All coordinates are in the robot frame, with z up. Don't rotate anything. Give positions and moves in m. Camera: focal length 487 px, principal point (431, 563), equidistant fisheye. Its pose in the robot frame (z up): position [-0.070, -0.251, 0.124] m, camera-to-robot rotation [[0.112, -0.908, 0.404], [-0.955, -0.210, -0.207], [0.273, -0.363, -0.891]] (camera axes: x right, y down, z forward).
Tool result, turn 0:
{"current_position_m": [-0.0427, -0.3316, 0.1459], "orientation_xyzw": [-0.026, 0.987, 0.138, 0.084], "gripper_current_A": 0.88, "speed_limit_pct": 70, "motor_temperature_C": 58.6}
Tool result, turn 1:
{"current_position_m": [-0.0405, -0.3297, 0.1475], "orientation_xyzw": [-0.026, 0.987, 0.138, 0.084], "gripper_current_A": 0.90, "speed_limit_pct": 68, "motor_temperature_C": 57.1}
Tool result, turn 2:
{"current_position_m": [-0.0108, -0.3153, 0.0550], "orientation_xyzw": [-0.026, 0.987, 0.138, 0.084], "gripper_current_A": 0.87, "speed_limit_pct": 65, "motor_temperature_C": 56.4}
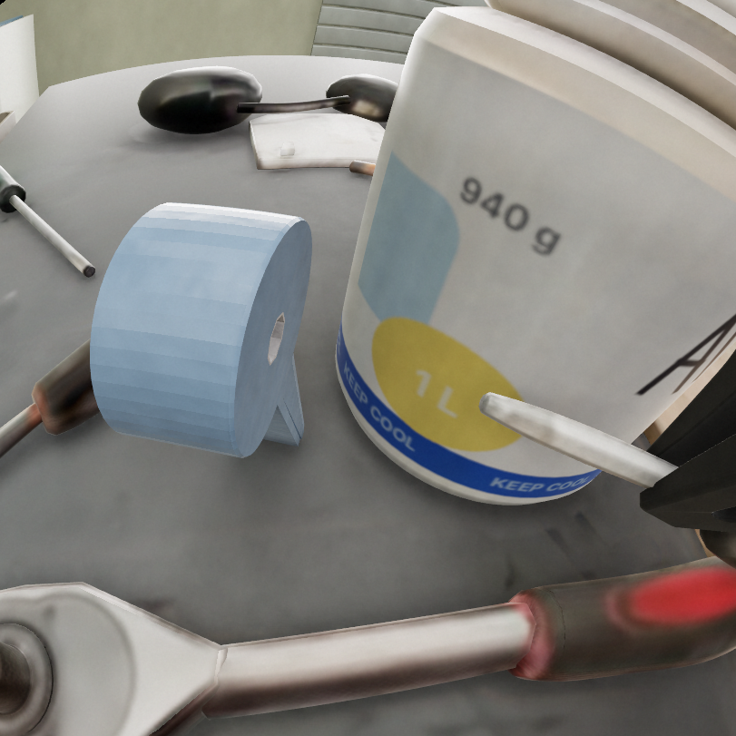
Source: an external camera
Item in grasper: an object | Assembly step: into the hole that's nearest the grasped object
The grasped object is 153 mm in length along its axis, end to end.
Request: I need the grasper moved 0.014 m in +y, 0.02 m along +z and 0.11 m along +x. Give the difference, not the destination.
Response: [0.1100, 0.0140, 0.0200]
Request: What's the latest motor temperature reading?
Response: 56.4 C
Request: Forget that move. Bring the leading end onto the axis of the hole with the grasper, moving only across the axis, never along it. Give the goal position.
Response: [-0.0104, -0.3153, 0.0571]
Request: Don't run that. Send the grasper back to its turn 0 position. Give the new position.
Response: [-0.0427, -0.3316, 0.1459]
